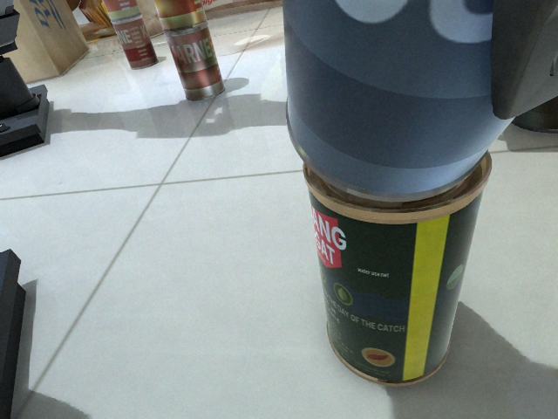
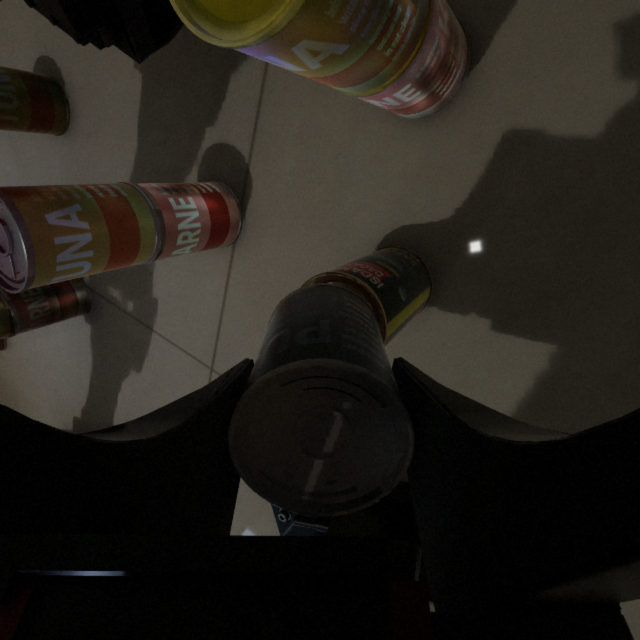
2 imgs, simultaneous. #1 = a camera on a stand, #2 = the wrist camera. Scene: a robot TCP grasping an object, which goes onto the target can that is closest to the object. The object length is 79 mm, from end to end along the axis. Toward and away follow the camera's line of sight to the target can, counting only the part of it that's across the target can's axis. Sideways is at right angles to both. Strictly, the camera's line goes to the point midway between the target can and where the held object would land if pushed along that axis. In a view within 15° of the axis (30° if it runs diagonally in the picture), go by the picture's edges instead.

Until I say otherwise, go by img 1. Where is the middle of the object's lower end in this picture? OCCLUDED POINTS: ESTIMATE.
[384, 113]
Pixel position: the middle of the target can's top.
[390, 155]
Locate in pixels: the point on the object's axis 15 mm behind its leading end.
[398, 70]
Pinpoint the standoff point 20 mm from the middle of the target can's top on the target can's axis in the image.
[392, 89]
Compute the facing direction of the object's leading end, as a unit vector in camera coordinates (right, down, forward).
[0.05, 0.42, 0.91]
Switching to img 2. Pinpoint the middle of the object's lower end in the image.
[323, 337]
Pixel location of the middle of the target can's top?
[335, 323]
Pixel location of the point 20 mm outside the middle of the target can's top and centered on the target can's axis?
[316, 337]
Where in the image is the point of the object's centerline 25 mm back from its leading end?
[322, 361]
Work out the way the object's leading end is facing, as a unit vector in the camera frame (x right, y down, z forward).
[0.02, -0.35, 0.94]
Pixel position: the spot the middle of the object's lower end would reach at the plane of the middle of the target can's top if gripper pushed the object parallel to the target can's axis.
[336, 328]
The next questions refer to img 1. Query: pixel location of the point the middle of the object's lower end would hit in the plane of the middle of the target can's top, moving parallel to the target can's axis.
[383, 158]
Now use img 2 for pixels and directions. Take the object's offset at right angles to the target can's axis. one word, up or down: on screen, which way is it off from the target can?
down
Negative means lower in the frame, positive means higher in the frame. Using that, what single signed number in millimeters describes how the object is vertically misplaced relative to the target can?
-2.1 mm
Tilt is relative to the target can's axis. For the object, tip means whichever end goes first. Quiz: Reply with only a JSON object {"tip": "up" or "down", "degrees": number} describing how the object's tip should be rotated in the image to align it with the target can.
{"tip": "down", "degrees": 18}
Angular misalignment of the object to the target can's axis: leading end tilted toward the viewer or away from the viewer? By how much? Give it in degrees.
22° away
